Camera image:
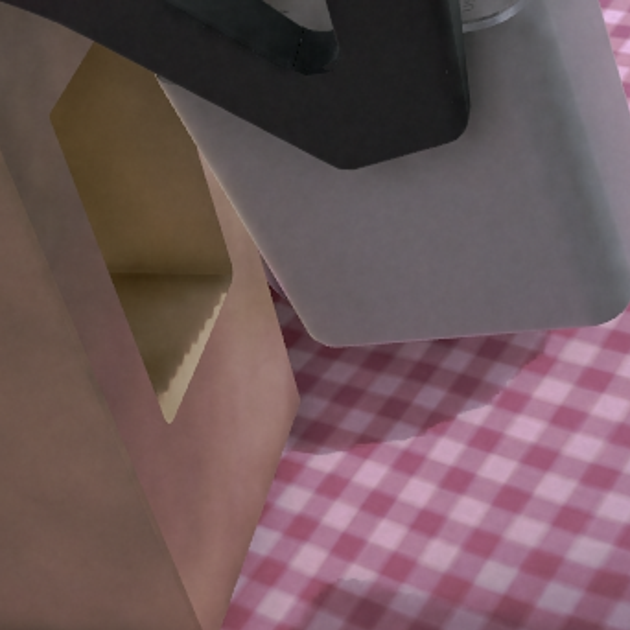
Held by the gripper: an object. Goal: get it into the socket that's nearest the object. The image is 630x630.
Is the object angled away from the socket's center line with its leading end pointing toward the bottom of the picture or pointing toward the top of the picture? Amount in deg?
7.0° down
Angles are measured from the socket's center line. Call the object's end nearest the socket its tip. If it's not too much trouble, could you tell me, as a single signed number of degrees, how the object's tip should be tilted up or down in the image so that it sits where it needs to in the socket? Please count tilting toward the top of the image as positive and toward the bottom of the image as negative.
+7.0°
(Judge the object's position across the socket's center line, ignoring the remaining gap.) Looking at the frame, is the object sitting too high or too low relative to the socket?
Too high
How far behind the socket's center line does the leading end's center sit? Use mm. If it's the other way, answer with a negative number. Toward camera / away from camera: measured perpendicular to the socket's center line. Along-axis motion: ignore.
1.9
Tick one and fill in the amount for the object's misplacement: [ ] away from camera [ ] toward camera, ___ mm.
Away from camera, 1.9 mm
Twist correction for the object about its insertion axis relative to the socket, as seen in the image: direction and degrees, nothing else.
clockwise 8.1°
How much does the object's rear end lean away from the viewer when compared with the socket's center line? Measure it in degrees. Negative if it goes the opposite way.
-5.9
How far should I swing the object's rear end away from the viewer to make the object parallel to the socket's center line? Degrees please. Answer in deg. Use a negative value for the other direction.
5.9
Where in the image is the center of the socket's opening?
(155, 207)
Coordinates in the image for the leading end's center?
(256, 153)
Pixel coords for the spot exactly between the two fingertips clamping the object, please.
(430, 51)
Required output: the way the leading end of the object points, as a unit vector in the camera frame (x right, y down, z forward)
[-0.89, 0.04, 0.46]
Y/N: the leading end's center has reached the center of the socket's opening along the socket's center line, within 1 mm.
no
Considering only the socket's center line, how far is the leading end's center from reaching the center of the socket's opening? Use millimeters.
12.1 mm
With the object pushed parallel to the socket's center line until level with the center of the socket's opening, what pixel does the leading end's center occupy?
(161, 154)
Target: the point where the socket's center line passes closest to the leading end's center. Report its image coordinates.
(251, 207)
